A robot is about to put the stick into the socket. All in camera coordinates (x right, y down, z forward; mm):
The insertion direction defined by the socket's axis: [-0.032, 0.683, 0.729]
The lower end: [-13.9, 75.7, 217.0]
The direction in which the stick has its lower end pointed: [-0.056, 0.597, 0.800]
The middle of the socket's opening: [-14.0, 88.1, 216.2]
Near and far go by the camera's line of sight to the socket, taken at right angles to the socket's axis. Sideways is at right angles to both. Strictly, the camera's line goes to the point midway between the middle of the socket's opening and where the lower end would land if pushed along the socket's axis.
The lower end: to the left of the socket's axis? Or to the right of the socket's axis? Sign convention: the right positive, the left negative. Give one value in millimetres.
0.5
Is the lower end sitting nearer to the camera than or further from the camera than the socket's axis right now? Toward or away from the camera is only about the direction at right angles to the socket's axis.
further
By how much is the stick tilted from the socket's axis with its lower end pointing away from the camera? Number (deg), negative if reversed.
6
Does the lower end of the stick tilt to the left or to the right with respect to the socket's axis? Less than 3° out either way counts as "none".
none
